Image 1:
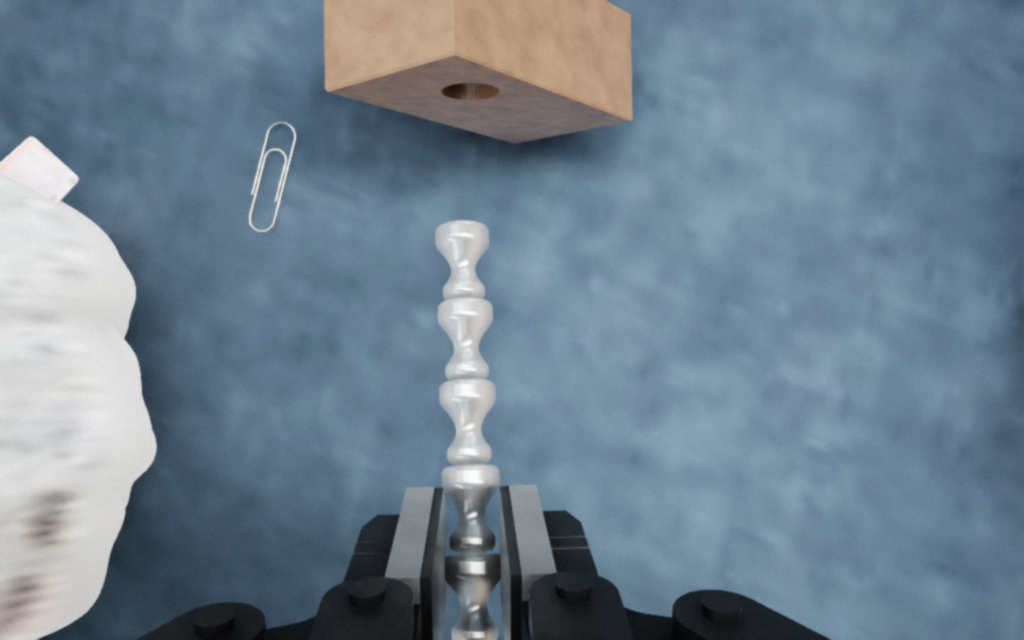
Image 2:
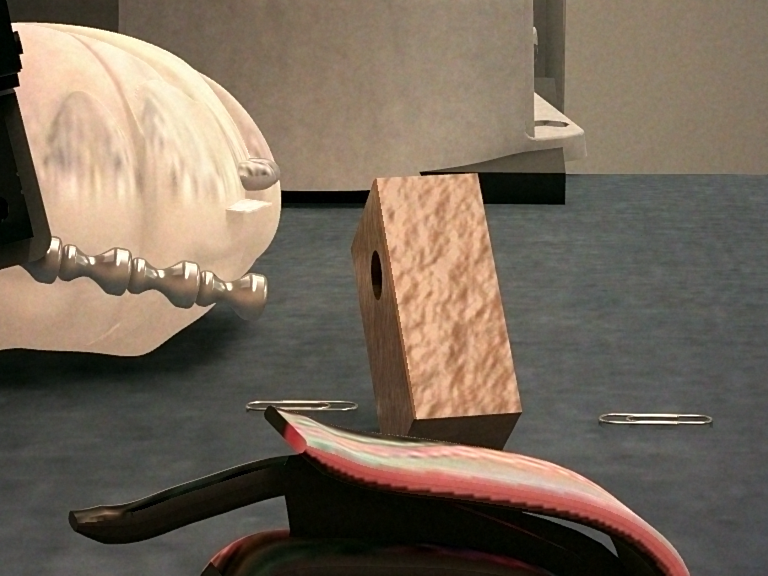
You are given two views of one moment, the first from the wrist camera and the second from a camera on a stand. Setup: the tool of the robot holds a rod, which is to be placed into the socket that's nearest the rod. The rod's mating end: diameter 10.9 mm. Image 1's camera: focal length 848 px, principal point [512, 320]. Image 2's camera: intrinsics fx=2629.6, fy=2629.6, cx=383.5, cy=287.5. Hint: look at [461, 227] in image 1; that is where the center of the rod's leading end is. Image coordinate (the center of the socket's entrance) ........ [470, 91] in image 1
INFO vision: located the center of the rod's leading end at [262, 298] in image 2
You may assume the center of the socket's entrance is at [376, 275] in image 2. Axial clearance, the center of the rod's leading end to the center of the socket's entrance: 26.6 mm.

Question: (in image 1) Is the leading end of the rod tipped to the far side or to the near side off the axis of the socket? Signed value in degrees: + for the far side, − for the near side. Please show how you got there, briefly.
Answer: If it were straight, the rod would be seen about 83° from end-on
It's seen about 69° from end-on
Its back end leans 83 - 69 = 14° to the near side, so its leading end points to the far side
=> 14

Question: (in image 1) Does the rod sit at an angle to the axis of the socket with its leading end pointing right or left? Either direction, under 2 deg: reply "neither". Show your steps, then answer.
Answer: Leading end at [461, 227]
50 mm back along its center line: [469, 476]
If it were straight, that would be at [465, 474]
The difference has a component of 4.2 px right
At about 5.12 px/mm, that's 4.2 / 5.12 = 0.8 mm
Its back end leans asin(0.8 / 50) = 1° that way, so its leading end points left
=> neither

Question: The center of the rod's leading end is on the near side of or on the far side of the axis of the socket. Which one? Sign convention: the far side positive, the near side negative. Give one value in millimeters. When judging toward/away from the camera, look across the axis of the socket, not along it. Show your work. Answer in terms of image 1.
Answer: Image 1: leading end at [461, 227], socket at [470, 91]
Image 2: leading end at [262, 298], socket at [376, 275]
Let g be the gap along the axis, d the offset away from image 1's camera, and s the offset to the right in image 1
s ≈ -2.1 mm
In image 1 it looks 26.8 mm out along the axis: 0.96 g + 0.28 d = 26.8
In image 2 it looks 3.9 mm across the axis (down is positive): 0.97 d + 0.25 s = 3.9
Solving: g = 26.6 mm, d = 4.6 mm
=> 4.6
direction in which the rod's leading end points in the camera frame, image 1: [-0.04, -0.97, 0.25]
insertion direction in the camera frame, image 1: [-0.02, -1.00, 0.02]
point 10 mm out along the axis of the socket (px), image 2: [334, 277]
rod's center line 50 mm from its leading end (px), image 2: [49, 260]
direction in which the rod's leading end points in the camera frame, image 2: [0.94, 0.17, 0.29]
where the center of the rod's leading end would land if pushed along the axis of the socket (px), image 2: [374, 292]
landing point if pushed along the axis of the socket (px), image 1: [460, 98]

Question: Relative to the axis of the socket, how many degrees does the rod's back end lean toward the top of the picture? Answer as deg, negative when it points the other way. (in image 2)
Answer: 13

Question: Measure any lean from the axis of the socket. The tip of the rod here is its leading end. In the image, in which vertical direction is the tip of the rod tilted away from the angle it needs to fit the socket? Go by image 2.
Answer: Down
